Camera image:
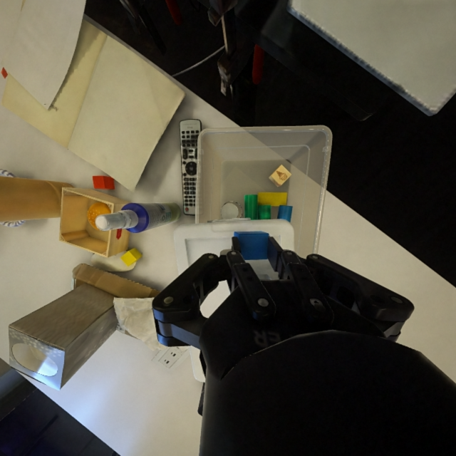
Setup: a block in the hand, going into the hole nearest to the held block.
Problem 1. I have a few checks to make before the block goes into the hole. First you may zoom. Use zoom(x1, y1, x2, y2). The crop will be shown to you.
zoom(200, 200, 300, 300)
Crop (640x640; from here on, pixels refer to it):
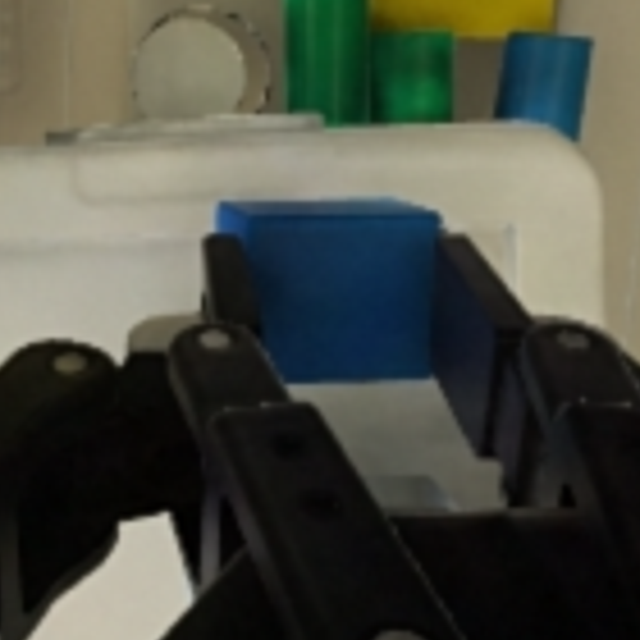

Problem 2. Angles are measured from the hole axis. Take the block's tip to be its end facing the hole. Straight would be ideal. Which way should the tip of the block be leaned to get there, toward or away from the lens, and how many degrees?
Away from the lens, 2°

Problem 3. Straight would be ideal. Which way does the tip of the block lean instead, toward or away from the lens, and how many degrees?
Toward the lens, 2°

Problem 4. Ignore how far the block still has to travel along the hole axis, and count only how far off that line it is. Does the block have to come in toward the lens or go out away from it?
in

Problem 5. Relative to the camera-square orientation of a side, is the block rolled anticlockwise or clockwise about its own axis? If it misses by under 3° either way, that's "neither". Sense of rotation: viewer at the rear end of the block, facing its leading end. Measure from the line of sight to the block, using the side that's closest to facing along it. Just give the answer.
Anticlockwise

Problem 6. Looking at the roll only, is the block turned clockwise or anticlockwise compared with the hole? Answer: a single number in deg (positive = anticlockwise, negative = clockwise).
6

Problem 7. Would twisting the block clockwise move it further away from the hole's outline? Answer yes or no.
No

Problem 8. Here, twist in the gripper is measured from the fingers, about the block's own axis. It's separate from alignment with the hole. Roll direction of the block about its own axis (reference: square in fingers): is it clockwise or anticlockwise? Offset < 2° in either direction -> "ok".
Anticlockwise
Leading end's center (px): [319, 369]
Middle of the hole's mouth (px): [352, 500]
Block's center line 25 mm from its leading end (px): [325, 232]
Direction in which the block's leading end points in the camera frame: [-0.02, 0.99, 0.14]
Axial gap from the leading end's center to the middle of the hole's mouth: 21.9 mm
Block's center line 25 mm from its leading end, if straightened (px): [325, 233]
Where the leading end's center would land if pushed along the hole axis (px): [315, 482]
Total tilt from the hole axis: 2°
